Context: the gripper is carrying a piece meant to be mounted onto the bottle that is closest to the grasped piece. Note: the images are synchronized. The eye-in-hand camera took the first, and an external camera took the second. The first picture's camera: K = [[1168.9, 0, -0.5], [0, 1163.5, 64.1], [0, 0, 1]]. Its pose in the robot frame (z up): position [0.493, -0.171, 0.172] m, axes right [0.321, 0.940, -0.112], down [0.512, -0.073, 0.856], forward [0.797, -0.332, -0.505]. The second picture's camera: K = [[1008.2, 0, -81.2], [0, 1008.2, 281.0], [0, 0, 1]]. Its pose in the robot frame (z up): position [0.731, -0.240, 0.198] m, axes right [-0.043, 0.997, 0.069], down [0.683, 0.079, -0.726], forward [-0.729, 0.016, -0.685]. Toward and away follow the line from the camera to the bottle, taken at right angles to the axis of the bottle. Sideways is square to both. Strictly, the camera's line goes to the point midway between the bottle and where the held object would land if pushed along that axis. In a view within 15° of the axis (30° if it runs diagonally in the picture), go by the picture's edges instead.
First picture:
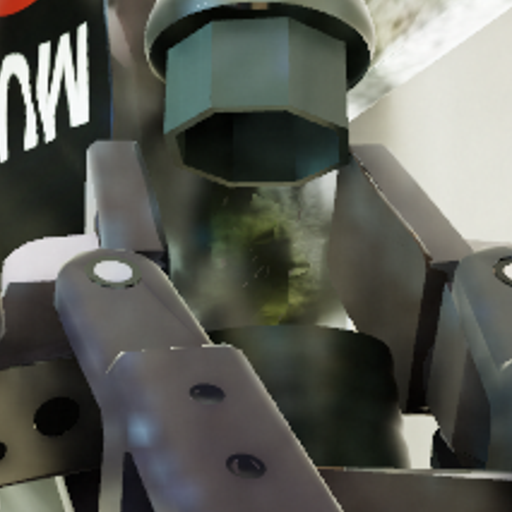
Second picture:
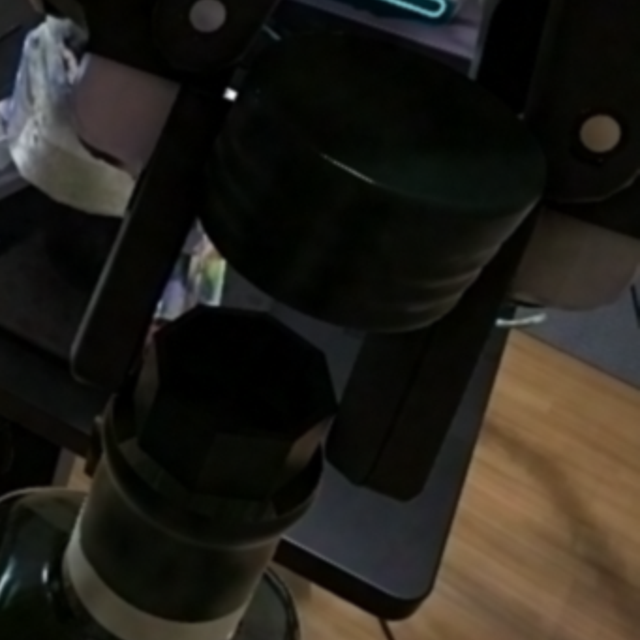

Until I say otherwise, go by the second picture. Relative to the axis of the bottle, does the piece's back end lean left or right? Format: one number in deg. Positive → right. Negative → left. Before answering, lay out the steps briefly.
Leading end at (324, 231)
10 mm back along its center line: (366, 164)
If it were straight, that would be at (356, 161)
The difference has a component of 10.2 px right
At about 9.83 px/mm, that's 10.2 / 9.83 = 1.0 mm
Its back end leans asin(1.0 / 10) = 6° that way, so its leading end points left
So: 6
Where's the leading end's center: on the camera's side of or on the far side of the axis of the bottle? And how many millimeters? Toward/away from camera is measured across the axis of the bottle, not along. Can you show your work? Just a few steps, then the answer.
The second picture: leading end at (324, 231), bottle at (244, 368)
The first picture: leading end at (264, 362), bottle at (257, 148)
Let g be the gap along the axis, d the offset away from the second picture's camera, and s the offset to the right in the second picture
s ≈ 2.2 mm
In the second picture it looks 18.1 mm out along the axis: 0.73 g + 0.69 d - 0.01 s = 18.1
In the first picture it looks 27.1 mm out along the axis: 0.89 g - 0.43 d + 0.15 s = 27.1
Solving: g = 28.3 mm, d = -3.7 mm
So: camera's side, 3.7 mm
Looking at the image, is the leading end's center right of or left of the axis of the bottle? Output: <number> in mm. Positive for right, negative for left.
2.2
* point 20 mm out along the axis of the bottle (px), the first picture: (257, 288)
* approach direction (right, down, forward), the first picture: [0.11, -0.86, 0.51]
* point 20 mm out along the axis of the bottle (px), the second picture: (290, 260)
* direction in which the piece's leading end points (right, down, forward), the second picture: [-0.17, 0.69, 0.70]
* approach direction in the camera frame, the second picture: [-0.07, 0.73, 0.68]
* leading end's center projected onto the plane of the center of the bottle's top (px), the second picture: (252, 392)
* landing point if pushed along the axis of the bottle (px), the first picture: (264, 162)
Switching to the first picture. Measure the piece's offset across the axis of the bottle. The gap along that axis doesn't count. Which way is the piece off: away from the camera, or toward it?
away
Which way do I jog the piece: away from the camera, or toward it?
toward
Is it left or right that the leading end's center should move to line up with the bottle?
left
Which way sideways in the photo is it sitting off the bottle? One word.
right
